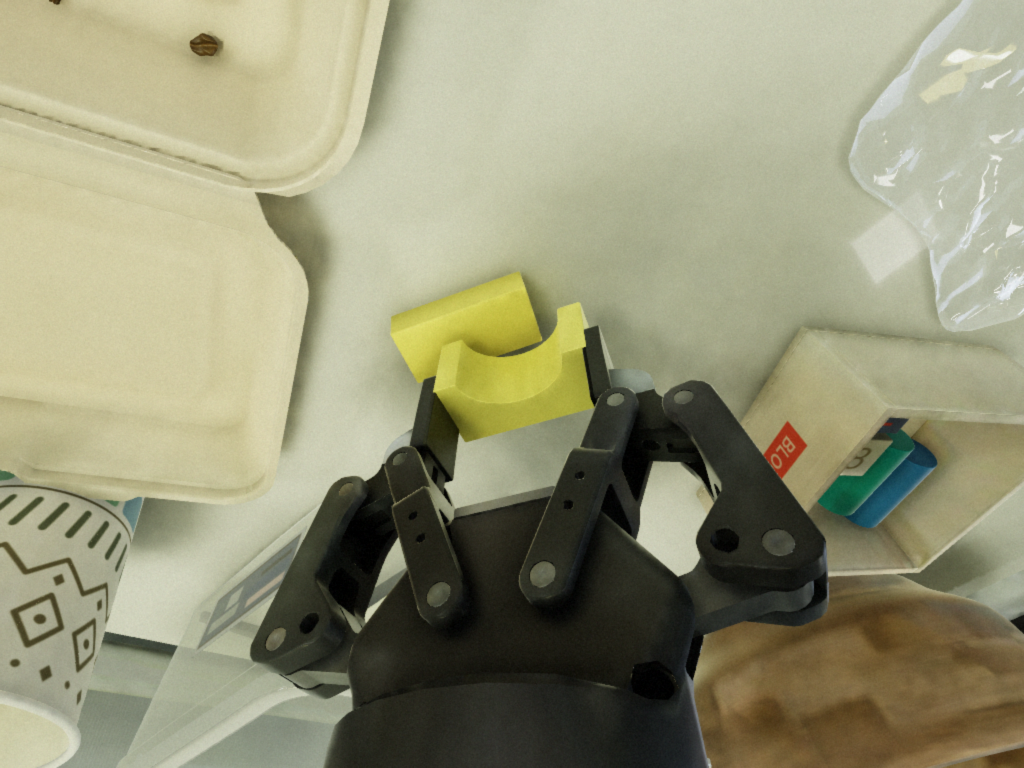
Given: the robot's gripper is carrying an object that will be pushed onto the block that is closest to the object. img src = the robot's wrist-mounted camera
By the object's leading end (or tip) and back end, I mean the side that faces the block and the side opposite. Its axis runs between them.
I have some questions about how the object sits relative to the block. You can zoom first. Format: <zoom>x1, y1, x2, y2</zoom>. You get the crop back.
<zoom>270, 130, 630, 490</zoom>
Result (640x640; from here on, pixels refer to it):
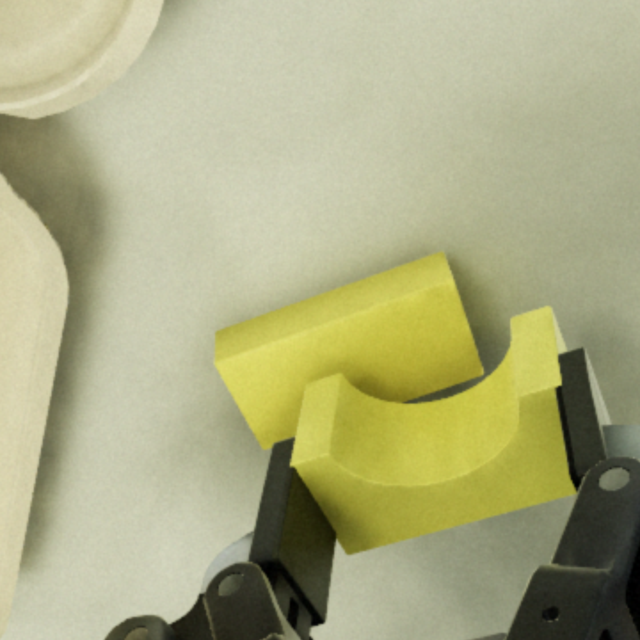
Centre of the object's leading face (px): (446,393)
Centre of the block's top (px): (353,370)
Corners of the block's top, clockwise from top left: (211,363), (454,277), (486,376), (262,453)
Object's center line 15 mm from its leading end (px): (446,434)
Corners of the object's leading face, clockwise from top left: (305,383), (550,303), (586,404), (356,471)
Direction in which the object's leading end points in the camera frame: [0.02, -0.64, 0.77]
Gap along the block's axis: 1.3 cm
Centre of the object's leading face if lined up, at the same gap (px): (358,400)
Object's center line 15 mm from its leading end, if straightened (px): (458,433)

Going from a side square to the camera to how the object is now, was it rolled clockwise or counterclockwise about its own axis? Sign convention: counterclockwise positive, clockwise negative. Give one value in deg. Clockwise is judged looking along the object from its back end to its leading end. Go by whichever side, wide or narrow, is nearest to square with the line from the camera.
21

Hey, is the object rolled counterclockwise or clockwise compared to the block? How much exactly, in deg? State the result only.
5° counterclockwise

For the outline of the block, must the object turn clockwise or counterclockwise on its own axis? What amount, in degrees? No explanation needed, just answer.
5° clockwise

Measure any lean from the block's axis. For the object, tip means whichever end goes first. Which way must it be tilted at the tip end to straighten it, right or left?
left

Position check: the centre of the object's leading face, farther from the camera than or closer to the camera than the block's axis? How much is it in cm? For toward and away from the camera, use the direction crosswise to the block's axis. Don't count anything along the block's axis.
0.4 cm farther

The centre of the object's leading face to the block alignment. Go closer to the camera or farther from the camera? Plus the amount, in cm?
0.4 cm closer
